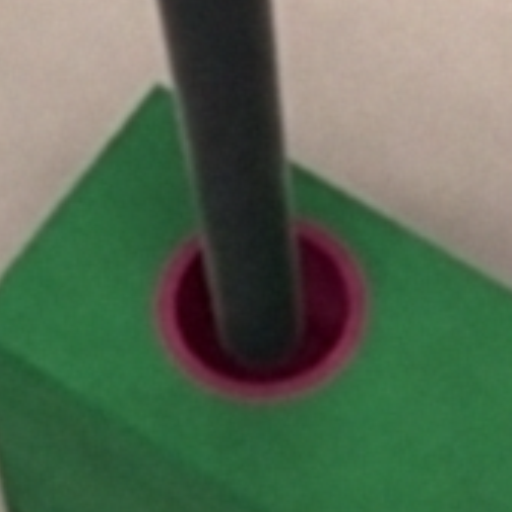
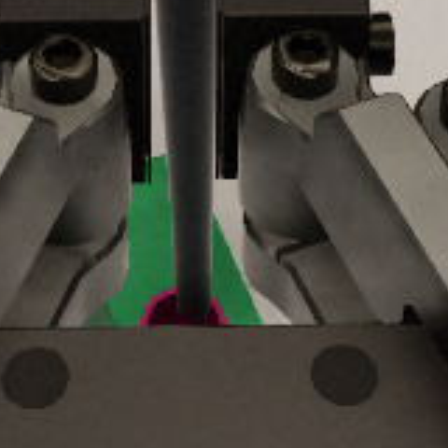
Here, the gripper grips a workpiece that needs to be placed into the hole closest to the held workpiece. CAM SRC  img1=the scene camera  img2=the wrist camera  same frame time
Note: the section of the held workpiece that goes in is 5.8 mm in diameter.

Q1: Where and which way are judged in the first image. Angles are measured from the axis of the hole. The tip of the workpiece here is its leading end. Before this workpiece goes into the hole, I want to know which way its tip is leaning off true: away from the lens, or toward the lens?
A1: Toward the lens

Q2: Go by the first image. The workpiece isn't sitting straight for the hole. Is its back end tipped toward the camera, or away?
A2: Away

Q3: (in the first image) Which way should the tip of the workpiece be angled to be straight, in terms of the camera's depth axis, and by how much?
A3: Away from the camera, 5°

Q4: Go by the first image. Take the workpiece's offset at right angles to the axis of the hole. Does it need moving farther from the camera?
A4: Yes.

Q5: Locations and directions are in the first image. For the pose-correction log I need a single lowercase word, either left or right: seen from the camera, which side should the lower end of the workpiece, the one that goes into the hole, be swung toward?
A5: left

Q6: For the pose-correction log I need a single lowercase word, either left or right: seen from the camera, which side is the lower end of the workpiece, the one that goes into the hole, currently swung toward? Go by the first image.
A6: right
